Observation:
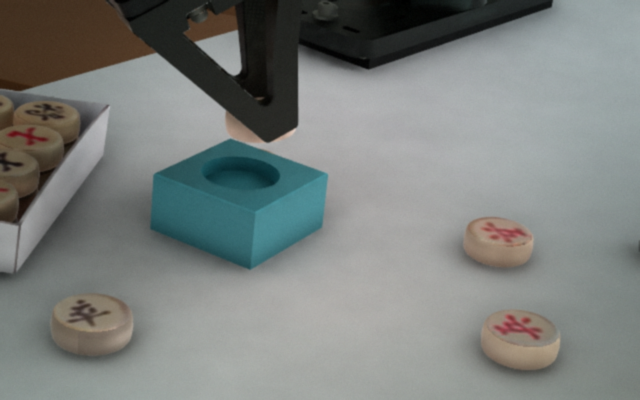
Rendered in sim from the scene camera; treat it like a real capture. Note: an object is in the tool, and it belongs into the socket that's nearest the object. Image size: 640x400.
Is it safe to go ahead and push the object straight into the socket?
No. Tilt the object's top 6° right and 2° closer to the camera, pivoting on its bottom. Move the object 6 mm left and 2 mm closer to the camera. Then guide it straight in.
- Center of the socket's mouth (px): (240, 172)
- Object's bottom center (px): (261, 132)
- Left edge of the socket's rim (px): (201, 169)
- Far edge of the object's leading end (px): (262, 120)
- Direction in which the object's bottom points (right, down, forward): [0.01, 0.92, 0.39]
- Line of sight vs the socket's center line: 66°
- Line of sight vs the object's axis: 70°
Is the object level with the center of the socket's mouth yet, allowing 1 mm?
No
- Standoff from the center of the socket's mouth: 17 mm
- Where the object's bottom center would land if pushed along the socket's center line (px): (257, 172)
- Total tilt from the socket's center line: 7°
